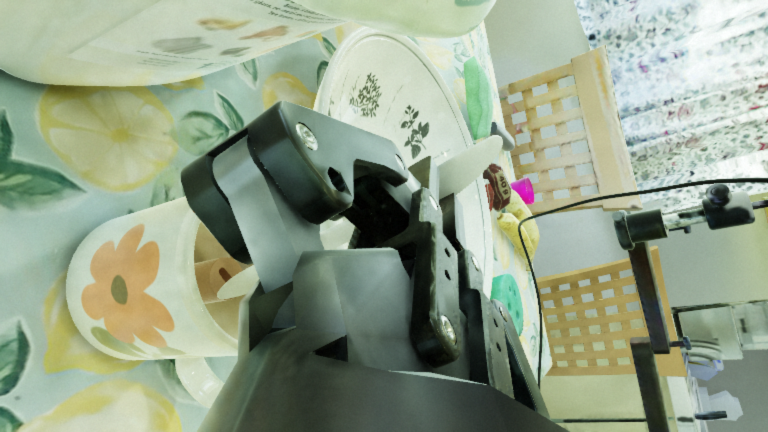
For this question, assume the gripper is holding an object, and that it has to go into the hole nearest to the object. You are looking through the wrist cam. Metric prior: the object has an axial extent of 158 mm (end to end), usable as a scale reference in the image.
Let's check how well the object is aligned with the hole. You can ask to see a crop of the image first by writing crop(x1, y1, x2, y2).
crop(140, 220, 270, 350)
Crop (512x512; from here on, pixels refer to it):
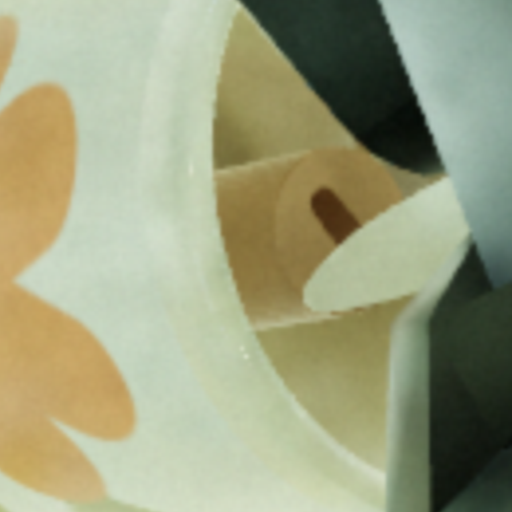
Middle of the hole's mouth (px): (344, 229)
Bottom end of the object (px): (307, 302)
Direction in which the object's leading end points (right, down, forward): [-0.81, 0.42, 0.41]
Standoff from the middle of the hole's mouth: 10.2 mm
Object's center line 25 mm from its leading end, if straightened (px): (445, 279)
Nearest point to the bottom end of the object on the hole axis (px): (395, 219)
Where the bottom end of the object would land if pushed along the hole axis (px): (255, 310)
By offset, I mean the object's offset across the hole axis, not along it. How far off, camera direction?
16.2 mm too close to the camera.
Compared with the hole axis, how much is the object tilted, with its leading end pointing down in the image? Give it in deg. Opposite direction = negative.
13
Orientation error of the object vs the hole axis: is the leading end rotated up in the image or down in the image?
Down
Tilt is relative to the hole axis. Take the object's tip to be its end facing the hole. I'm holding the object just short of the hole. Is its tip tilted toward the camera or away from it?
Toward the camera.
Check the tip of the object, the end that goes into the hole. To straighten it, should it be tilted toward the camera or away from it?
Away from it
